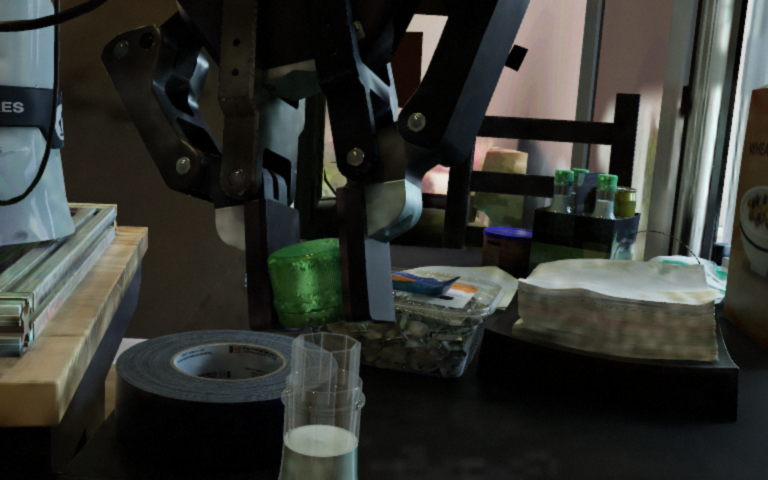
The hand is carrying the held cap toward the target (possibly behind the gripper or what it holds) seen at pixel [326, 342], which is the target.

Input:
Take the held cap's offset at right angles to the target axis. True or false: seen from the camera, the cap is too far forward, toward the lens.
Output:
True
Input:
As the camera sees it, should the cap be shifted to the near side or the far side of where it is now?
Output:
the far side
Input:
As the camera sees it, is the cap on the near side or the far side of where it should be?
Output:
the near side
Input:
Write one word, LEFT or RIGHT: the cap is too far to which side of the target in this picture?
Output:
LEFT
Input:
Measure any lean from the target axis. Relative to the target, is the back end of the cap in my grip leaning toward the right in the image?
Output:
No
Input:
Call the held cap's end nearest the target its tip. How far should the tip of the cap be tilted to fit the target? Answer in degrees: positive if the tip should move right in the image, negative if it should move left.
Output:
-14°
